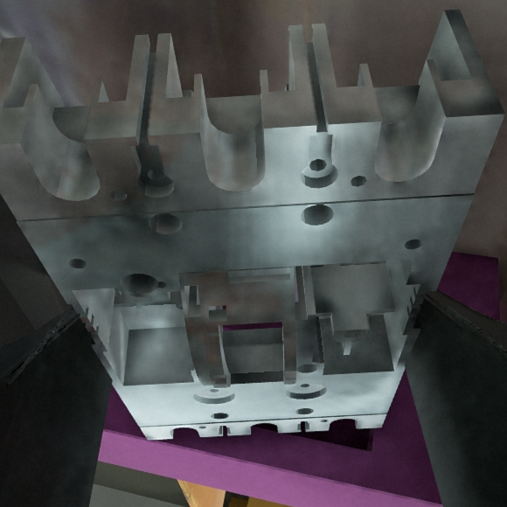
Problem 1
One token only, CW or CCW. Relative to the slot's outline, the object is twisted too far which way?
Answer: CCW
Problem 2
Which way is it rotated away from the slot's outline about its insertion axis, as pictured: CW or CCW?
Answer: CCW
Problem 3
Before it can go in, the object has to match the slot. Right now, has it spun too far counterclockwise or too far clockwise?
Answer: counterclockwise
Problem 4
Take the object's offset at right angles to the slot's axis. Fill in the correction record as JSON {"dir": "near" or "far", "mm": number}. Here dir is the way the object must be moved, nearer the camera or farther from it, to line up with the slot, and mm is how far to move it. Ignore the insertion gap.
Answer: {"dir": "far", "mm": 4.5}
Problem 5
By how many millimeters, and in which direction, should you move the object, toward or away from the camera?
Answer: 4.5 mm away from the camera
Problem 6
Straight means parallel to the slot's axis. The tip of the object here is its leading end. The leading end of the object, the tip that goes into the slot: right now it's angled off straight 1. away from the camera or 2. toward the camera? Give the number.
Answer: 1
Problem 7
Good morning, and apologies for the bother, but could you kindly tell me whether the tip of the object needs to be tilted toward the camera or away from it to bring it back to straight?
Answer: Toward
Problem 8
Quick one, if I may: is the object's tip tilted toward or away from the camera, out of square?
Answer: Away
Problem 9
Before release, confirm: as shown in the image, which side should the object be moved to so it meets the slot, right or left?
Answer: Right
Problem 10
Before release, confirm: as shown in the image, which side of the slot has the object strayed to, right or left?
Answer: Left
